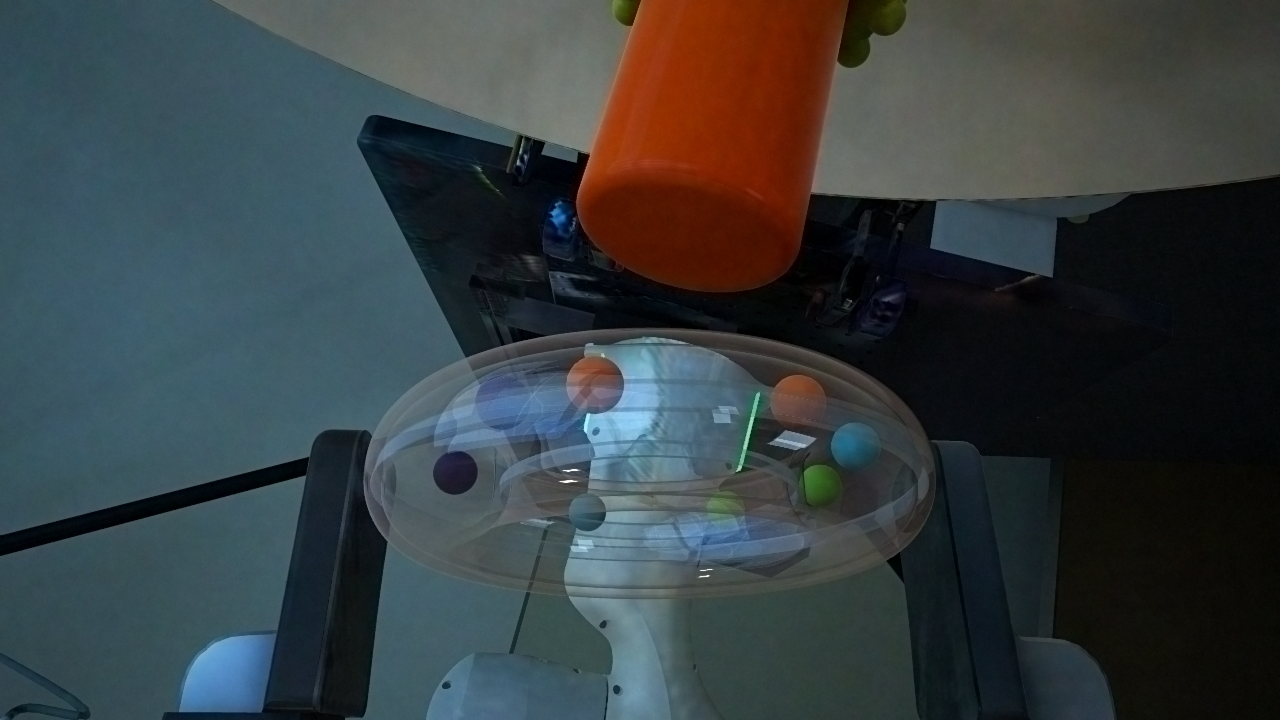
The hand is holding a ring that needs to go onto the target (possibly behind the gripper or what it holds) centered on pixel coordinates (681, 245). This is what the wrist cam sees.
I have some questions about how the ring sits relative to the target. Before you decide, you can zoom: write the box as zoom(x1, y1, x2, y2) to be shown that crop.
zoom(350, 0, 1070, 720)
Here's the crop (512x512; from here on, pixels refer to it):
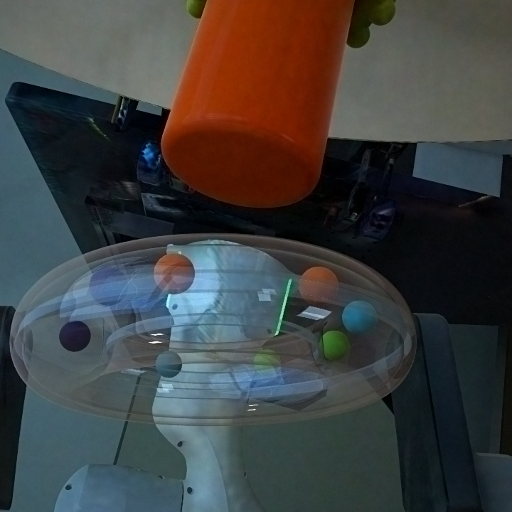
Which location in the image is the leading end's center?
(212, 303)
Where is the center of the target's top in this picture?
(236, 174)
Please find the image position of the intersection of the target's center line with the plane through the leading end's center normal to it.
(202, 301)
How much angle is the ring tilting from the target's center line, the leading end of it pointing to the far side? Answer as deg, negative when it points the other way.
6
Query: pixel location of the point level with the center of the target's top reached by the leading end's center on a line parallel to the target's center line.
(245, 175)
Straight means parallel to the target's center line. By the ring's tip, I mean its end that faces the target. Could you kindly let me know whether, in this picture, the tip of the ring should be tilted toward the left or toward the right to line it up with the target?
The tip should be tilted toward the right.
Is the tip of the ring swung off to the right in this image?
No.
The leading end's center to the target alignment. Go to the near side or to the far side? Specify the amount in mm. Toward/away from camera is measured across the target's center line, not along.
0.5 mm to the far side
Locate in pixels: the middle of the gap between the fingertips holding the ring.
(212, 275)
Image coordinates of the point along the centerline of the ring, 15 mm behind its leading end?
(212, 369)
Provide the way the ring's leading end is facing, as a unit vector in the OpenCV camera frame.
[0.00, -0.90, 0.43]
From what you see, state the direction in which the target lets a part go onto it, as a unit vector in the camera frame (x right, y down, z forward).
[0.24, -0.91, 0.34]
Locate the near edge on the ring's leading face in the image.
(229, 225)
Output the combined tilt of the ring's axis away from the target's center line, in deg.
15
